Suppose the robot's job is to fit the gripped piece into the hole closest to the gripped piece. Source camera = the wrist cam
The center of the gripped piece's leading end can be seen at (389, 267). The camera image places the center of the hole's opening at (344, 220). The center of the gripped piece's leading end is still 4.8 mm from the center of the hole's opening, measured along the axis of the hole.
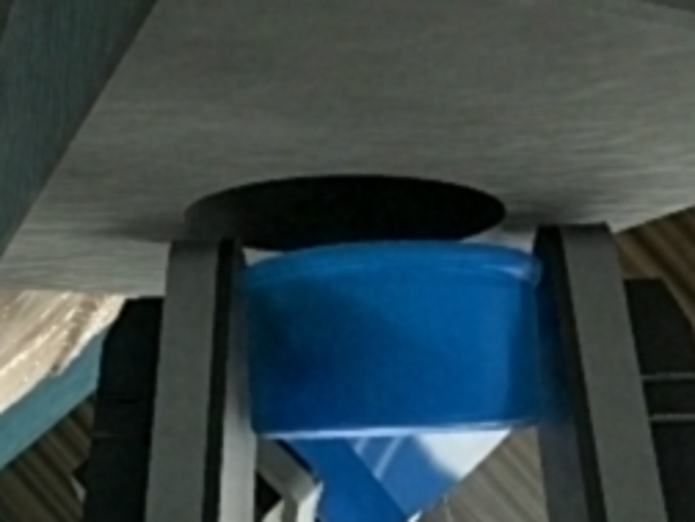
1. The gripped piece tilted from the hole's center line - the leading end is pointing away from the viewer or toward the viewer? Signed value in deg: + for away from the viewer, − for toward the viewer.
0
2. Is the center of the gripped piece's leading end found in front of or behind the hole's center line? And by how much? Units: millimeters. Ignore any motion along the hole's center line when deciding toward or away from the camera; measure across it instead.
behind, 2.1 mm
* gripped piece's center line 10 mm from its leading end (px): (392, 360)
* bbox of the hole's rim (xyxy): [182, 174, 505, 254]
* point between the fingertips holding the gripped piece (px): (391, 320)
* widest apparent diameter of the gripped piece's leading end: 306 px
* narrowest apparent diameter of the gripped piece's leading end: 61 px
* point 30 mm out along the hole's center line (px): (351, 510)
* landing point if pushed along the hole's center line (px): (387, 224)
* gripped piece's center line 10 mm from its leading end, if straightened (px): (392, 360)
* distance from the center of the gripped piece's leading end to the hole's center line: 5.1 mm
